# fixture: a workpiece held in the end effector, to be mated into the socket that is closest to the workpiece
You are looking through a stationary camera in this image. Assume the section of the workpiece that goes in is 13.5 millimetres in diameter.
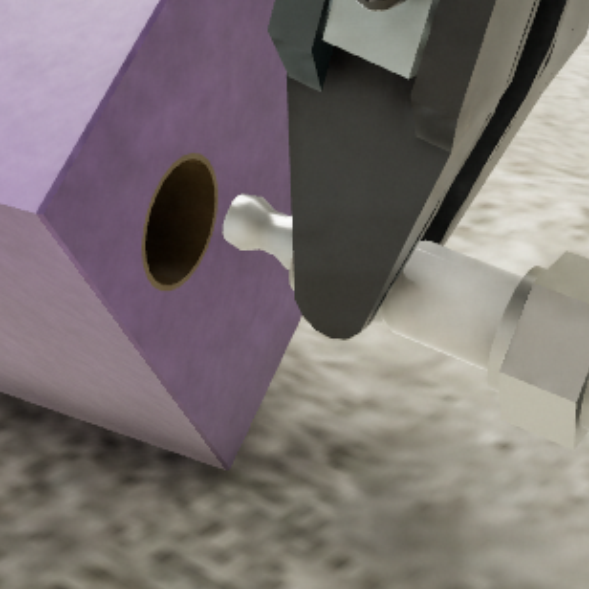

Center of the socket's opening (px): [181, 222]
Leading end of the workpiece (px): [236, 217]
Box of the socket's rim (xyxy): [145, 158, 215, 285]
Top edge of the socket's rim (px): [198, 159]
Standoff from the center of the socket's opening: 13.7 mm
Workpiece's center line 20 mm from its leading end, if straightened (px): [399, 260]
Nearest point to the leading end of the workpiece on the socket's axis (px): [278, 248]
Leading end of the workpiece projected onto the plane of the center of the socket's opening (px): [134, 190]
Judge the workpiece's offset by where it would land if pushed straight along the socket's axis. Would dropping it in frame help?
Yes
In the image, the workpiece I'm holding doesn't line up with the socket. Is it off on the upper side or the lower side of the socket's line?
upper
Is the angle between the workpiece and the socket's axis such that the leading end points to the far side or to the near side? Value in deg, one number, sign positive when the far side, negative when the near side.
-2
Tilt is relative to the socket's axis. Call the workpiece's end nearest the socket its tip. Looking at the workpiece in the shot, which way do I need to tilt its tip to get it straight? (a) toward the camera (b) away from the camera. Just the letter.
b
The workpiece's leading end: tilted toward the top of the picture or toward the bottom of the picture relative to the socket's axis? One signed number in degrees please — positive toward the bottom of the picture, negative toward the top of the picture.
-6
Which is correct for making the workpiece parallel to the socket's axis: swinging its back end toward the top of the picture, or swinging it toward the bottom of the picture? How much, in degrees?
6° up
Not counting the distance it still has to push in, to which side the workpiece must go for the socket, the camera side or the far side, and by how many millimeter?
To the far side, 12.9 mm.
